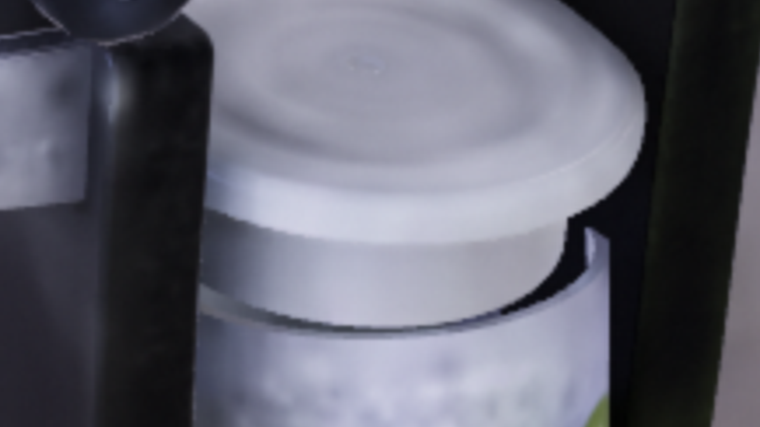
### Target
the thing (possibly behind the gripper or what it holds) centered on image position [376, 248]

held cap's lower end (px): (349, 214)
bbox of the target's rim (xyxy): [161, 170, 594, 333]
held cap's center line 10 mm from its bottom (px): (365, 75)
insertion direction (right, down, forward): [0.04, 0.92, 0.39]
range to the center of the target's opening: 29.5 cm
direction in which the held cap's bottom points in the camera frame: [-0.07, 0.85, 0.52]
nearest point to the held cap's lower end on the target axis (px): (375, 199)
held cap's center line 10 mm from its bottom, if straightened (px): (346, 66)
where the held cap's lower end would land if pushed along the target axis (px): (350, 264)
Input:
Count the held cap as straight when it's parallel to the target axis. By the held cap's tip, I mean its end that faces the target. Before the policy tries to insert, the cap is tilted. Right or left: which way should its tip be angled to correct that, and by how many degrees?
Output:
Right, 7 degrees
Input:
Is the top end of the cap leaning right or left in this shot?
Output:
Right.
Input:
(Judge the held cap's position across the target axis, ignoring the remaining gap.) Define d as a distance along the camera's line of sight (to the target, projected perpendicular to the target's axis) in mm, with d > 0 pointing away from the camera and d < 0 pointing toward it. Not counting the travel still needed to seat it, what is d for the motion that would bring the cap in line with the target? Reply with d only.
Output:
2.5
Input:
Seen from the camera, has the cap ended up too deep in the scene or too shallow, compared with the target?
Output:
Too shallow
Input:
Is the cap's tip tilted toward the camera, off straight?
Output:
No.
